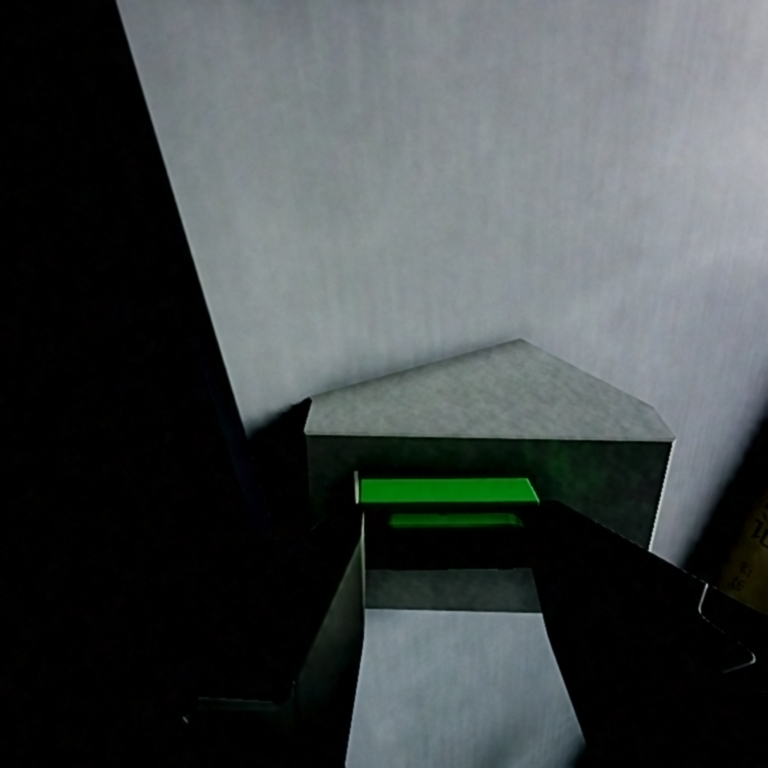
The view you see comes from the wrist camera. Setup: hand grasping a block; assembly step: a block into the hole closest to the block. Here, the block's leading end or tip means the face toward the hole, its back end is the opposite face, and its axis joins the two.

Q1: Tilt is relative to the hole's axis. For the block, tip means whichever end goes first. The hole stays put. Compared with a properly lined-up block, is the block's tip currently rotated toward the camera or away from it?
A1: The tip is rotated 5.9° away from the camera.
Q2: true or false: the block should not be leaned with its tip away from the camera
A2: true
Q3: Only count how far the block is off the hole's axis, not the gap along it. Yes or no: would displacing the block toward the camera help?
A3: No
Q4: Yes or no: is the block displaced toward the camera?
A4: Yes
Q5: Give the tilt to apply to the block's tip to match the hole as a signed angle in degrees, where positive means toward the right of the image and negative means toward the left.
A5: +3.0°
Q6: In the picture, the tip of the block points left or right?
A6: left
